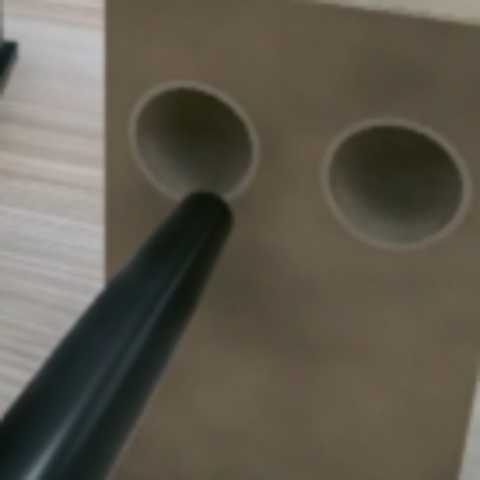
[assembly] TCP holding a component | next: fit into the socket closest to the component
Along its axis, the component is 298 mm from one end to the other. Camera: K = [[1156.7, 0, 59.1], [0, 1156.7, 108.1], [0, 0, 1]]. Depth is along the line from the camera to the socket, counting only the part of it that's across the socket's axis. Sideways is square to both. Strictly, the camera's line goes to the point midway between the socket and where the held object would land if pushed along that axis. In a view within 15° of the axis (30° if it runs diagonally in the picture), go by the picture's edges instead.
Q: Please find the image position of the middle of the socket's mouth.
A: [192, 145]
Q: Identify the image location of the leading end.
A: [210, 210]
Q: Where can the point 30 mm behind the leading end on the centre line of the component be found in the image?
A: [118, 355]
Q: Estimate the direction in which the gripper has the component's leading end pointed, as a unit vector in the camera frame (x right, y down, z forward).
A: [0.42, -0.42, 0.80]
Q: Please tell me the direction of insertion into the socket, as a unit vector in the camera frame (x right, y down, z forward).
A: [0.42, -0.43, 0.80]
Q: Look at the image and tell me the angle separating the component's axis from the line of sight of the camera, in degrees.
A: 36°
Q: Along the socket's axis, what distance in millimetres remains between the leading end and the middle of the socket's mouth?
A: 6.3 mm
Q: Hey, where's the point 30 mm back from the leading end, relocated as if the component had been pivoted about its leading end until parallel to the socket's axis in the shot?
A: [118, 356]
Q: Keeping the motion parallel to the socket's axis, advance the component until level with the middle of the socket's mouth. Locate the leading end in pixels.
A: [225, 185]
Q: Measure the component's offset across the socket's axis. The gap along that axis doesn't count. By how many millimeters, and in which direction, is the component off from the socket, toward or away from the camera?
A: 2.3 mm away from the camera
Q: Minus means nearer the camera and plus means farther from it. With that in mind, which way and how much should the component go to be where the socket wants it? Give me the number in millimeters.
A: -2.3 mm
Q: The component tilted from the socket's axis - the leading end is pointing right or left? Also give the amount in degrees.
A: 0°
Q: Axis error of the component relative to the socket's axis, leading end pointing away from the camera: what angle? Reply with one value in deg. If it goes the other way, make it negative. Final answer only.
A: 0
